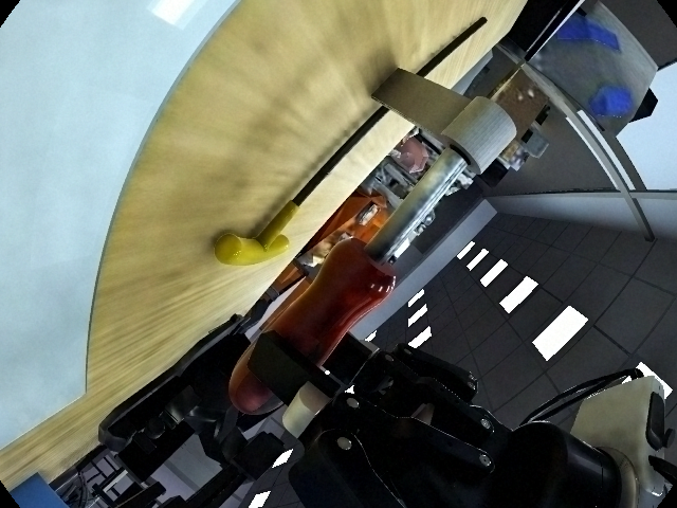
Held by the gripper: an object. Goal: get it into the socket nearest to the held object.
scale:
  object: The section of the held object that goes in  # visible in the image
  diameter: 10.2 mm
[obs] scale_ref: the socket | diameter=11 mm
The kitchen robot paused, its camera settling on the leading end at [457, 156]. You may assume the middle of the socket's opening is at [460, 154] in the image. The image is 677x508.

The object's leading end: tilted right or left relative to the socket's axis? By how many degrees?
4° left
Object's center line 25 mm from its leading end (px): [415, 206]
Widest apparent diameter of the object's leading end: 28 px
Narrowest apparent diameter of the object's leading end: 6 px
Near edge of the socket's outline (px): [462, 152]
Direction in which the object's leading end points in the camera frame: [0.61, -0.74, -0.30]
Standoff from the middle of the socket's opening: 2.1 mm
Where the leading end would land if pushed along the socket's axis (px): [460, 152]
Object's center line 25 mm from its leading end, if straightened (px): [412, 203]
